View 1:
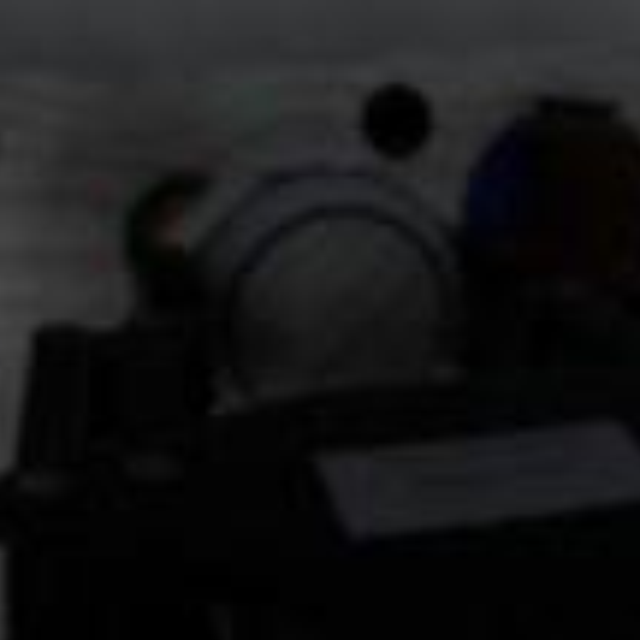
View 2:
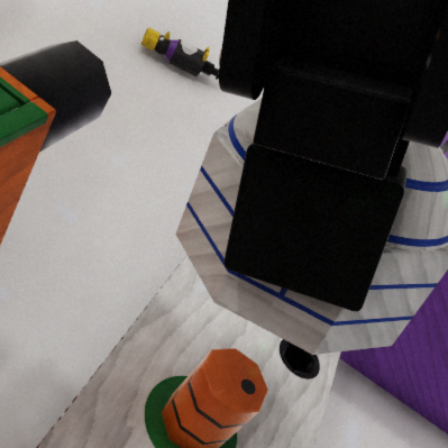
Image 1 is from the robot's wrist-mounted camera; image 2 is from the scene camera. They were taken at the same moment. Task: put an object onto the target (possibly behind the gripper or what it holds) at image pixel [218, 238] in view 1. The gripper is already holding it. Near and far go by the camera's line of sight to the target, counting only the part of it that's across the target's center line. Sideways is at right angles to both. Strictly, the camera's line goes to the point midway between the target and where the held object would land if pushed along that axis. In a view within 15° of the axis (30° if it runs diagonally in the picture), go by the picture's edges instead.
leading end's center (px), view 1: (296, 282)
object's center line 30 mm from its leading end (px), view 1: (346, 328)
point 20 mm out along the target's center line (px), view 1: (250, 234)
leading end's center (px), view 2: (291, 266)
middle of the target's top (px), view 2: (237, 377)
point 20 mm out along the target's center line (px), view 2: (289, 325)
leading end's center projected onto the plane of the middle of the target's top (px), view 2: (203, 366)
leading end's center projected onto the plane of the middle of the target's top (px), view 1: (238, 282)
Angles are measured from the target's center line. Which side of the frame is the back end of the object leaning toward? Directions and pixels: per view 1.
Left
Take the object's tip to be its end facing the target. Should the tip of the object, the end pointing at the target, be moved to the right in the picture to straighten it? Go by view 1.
No
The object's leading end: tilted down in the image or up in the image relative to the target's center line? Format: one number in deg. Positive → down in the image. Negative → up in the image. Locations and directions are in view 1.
-11
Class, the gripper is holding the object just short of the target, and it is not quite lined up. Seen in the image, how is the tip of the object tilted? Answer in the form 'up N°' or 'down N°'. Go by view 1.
up 11°
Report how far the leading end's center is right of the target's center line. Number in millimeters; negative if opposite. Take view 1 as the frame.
3
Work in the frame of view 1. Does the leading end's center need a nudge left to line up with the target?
yes
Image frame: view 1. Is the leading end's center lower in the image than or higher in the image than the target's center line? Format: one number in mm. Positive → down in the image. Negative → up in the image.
7
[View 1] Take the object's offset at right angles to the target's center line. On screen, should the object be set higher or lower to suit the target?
higher
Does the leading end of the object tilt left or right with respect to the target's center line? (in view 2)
right
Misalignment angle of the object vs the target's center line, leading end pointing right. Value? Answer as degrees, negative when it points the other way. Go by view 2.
11
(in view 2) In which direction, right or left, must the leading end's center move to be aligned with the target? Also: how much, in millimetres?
right, 7 mm
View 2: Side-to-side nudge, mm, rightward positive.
7 mm
